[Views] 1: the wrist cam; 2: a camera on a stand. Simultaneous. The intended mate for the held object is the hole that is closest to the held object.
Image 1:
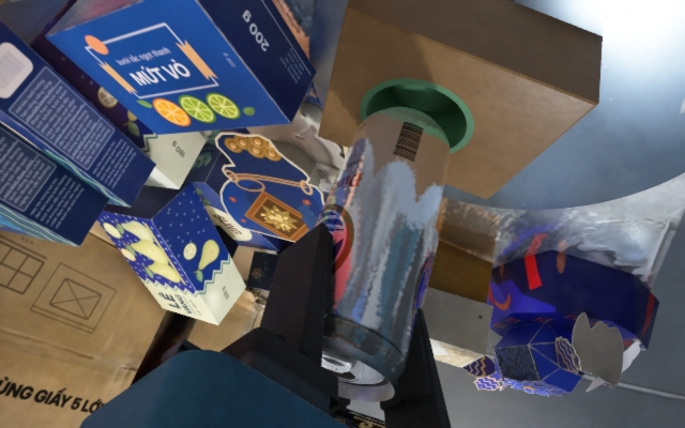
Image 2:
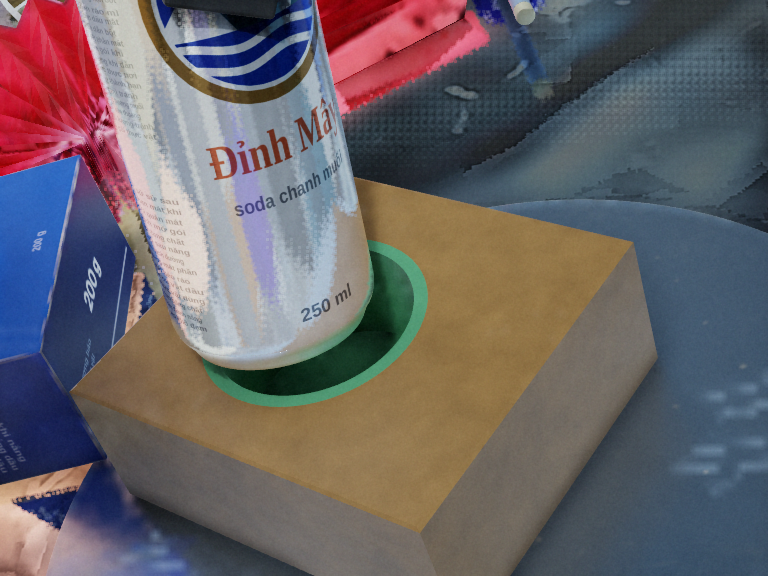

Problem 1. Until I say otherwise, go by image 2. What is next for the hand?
Tilt the held object's back end 8 deg to the left and 9 deg toward the viewer, pivoting on its leading end. Move the held object 8 mm to the right and 4 mm away from the viewer. Then slide it straight in.
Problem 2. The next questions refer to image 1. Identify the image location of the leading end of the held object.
(403,140)
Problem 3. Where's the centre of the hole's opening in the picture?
(414,122)
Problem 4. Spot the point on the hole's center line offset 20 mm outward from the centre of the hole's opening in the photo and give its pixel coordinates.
(406,151)
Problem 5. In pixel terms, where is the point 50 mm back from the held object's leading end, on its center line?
(382,206)
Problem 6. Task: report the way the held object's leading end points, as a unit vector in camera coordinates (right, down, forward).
[0.29, -0.74, 0.60]
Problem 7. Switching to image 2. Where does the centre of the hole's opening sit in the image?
(313,318)
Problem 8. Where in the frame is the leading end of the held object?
(279,320)
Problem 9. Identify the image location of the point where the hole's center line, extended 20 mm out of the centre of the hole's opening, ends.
(290,263)
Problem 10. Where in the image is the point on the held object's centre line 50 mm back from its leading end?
(235,148)
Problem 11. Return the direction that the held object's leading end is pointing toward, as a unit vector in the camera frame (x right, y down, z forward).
[0.18, 0.85, 0.50]
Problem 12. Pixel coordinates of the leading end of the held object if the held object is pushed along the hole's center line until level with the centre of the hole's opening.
(287,340)
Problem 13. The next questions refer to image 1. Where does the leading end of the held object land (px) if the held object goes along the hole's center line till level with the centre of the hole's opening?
(406,130)
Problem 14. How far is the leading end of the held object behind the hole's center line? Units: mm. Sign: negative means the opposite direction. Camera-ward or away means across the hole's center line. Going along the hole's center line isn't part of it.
+9
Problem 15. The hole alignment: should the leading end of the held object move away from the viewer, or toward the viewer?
toward
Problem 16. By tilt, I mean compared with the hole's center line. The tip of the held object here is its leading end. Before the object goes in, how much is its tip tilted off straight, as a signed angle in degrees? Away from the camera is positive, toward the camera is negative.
+12°
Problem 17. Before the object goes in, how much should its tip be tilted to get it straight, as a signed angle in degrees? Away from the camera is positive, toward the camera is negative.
-12°
